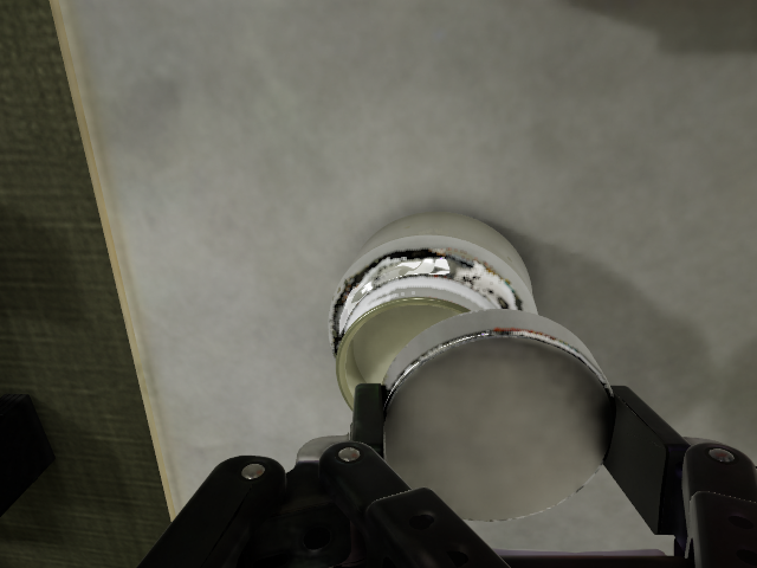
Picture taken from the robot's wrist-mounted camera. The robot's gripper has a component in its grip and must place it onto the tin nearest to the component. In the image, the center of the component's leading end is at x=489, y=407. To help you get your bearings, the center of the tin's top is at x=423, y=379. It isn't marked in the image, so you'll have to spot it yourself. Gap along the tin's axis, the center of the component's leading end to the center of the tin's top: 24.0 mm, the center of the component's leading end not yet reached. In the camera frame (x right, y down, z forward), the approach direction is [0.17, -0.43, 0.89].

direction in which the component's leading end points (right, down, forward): [0.01, -0.42, 0.91]
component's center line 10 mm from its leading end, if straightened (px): x=489, y=430
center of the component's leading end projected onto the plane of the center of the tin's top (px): x=489, y=361
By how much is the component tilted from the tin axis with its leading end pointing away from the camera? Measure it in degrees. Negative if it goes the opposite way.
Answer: 1
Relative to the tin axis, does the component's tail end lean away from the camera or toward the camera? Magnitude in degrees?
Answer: toward, 1 degree
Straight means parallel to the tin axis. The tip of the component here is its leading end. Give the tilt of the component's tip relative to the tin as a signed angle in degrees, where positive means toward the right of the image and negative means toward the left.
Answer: -9°
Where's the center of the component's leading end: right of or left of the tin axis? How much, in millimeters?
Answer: right, 21.0 mm
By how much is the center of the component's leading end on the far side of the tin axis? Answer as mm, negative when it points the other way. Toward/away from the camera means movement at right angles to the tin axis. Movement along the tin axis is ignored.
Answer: -9.9
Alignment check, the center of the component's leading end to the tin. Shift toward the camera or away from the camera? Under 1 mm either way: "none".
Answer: away
